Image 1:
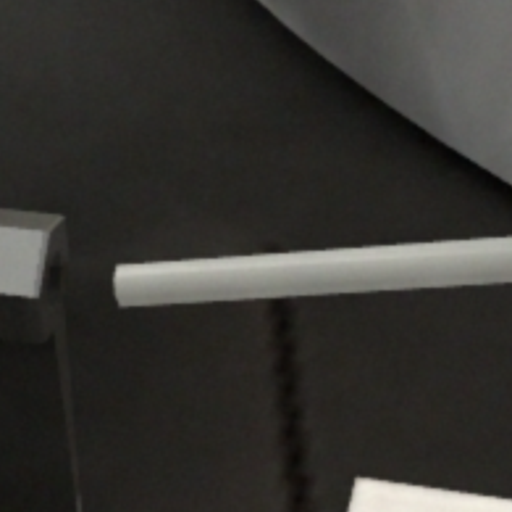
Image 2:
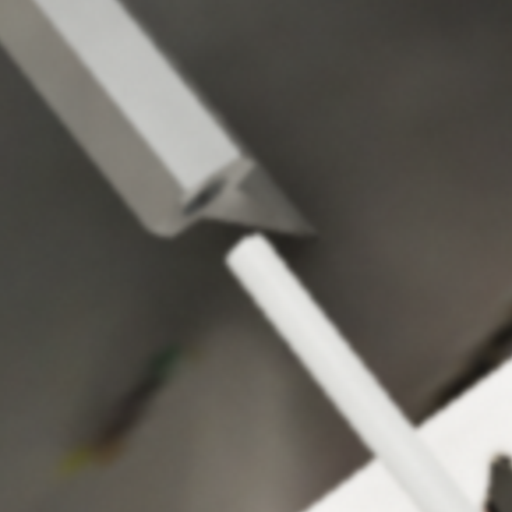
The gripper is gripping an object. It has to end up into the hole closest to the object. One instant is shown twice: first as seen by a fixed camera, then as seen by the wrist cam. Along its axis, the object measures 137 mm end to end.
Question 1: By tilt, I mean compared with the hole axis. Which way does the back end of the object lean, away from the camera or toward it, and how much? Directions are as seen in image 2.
Toward the camera, 13.7 degrees.

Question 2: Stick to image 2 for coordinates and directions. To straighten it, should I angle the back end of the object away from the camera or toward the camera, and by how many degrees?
Away from the camera, 13.7 degrees
